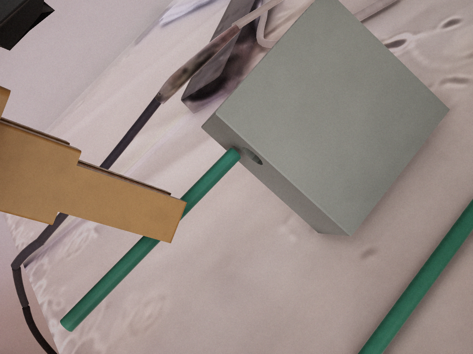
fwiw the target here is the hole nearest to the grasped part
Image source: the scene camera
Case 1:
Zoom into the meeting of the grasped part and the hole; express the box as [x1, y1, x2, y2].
[160, 120, 290, 250]
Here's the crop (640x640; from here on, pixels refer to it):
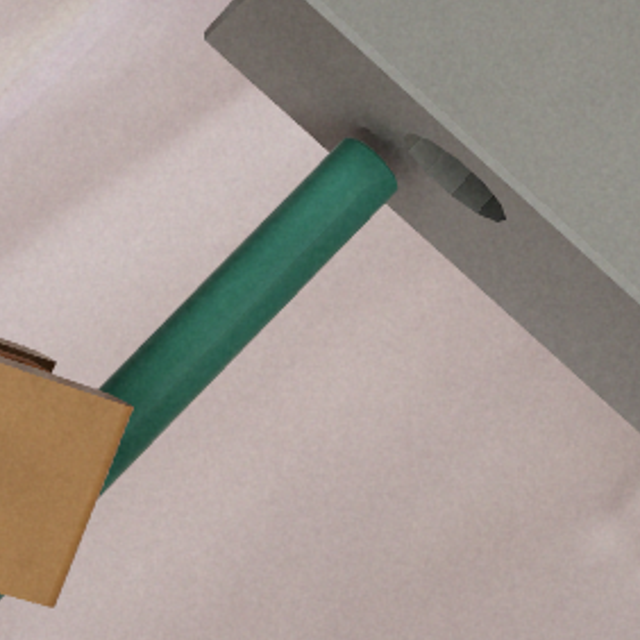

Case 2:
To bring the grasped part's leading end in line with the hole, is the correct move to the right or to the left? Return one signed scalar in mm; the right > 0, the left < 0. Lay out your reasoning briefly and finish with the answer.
Leading end at (373,160), hole at (454,177)
Gap along the axis ≈ 1.5 mm
Pushed straight in, it lands at (387,144)
Its miss has a component of 72.1 px to the left
Scale that way ≈ 15.2 px/mm
Offset = 72.1 / 15.2 = 4.7 mm
Answer: 4.7

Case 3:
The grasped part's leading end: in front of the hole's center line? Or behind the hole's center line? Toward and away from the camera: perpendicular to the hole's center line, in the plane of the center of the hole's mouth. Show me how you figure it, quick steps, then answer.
Leading end at (373,160), hole at (454,177)
Gap along the axis ≈ 1.5 mm
Pushed straight in, it lands at (387,144)
Its miss has a component of 18.4 px away from the viewer
Scale that way ≈ 3.62 px/mm
Offset = 18.4 / 3.62 = 5.1 mm
Answer: Behind

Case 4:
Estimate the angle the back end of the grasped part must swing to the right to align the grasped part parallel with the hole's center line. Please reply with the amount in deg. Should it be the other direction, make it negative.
3

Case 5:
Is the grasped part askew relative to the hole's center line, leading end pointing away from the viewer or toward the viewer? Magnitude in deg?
Away, 1°

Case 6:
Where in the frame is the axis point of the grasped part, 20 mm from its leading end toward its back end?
(165,374)

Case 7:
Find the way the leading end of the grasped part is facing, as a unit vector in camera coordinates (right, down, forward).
[0.68, -0.70, 0.22]

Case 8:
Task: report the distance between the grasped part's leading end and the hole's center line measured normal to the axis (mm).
6.9 mm
